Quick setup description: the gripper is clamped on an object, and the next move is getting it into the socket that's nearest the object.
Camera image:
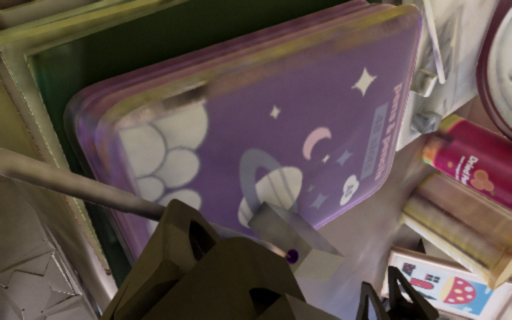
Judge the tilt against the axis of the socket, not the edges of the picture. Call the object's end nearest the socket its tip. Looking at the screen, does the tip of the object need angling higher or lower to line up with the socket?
Higher
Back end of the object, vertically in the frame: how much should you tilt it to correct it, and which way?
3°, down
